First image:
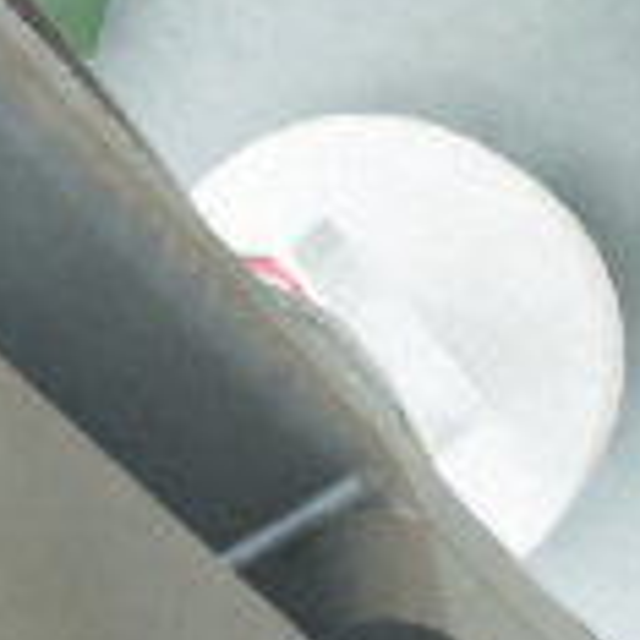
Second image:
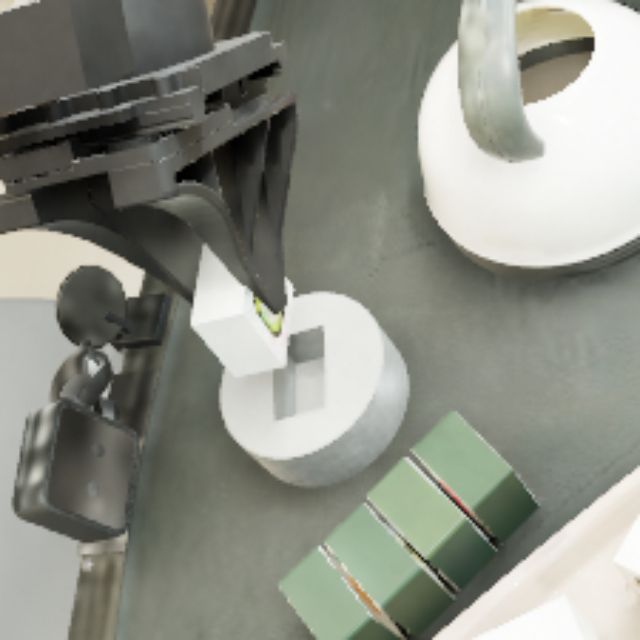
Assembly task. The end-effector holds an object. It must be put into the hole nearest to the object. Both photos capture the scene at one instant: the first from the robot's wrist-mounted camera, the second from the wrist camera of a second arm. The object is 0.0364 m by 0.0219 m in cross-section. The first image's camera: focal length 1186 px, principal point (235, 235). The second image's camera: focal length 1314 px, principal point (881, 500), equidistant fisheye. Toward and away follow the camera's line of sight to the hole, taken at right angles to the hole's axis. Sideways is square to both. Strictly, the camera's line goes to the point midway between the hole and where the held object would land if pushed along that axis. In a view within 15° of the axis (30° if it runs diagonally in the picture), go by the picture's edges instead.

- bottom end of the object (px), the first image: (281, 376)
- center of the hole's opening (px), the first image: (350, 359)
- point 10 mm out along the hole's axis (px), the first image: (330, 363)
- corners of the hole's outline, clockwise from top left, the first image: (219, 313), (326, 212), (495, 409), (375, 510)
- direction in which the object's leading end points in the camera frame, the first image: [0.35, -0.01, 0.94]
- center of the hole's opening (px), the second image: (298, 372)
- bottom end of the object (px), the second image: (264, 332)
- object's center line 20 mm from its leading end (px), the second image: (242, 302)
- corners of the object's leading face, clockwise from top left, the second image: (245, 299), (293, 287), (285, 367), (235, 378)
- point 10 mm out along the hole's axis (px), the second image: (288, 360)
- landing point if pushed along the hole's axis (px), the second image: (299, 371)
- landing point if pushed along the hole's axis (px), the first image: (352, 363)
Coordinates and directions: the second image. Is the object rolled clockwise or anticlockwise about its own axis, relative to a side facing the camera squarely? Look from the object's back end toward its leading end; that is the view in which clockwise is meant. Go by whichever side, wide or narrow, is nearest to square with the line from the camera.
clockwise
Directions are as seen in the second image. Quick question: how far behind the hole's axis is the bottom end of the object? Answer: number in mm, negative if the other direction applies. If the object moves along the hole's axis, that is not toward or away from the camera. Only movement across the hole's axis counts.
0.4
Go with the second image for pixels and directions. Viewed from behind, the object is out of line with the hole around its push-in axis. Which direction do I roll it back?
Counterclockwise
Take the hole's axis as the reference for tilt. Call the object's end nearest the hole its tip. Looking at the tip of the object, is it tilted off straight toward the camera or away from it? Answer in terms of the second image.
Toward
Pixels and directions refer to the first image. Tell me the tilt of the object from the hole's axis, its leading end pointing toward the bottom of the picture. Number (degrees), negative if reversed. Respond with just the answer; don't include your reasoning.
-4
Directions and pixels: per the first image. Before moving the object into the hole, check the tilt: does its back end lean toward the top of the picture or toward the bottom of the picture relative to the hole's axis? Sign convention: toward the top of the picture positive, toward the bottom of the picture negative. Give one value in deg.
-4
